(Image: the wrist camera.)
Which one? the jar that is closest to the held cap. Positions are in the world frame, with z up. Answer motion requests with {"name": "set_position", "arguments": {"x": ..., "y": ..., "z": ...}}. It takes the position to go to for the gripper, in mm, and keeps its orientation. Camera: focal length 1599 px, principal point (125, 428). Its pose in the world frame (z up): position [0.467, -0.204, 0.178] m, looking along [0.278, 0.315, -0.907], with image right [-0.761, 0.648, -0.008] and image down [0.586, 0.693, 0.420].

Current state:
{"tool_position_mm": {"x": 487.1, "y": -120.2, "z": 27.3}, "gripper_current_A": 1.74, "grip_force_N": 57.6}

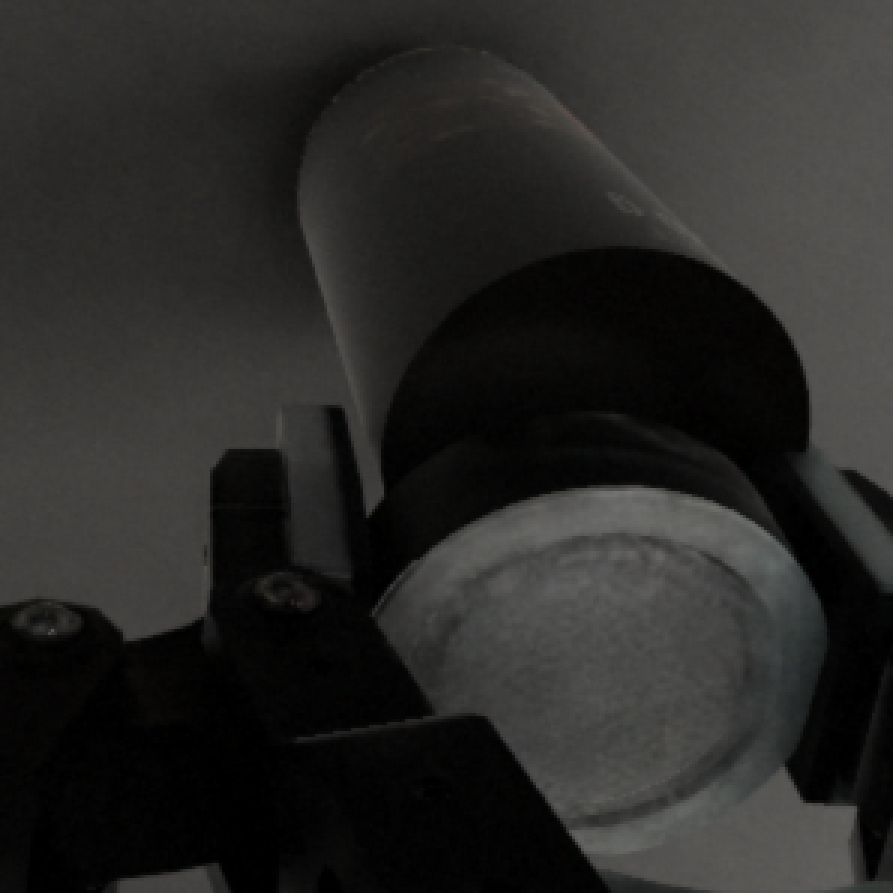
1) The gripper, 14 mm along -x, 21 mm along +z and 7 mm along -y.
{"name": "set_position", "arguments": {"x": 473.1, "y": -127.2, "z": 48.3}}
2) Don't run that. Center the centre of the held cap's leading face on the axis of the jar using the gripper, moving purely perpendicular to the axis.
{"name": "set_position", "arguments": {"x": 476.4, "y": -126.0, "z": 27.3}}
